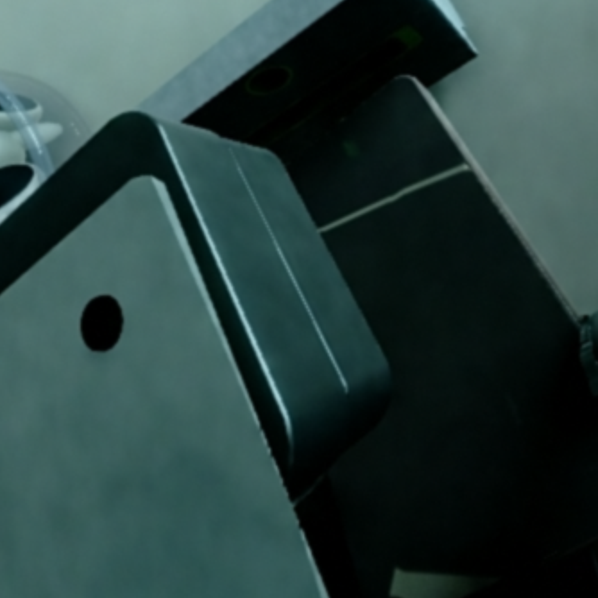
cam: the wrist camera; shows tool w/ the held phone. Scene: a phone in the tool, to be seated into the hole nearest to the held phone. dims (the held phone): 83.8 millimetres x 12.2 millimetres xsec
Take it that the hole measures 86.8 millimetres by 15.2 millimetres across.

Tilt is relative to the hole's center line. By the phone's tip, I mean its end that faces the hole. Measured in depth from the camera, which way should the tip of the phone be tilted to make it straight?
Toward the camera
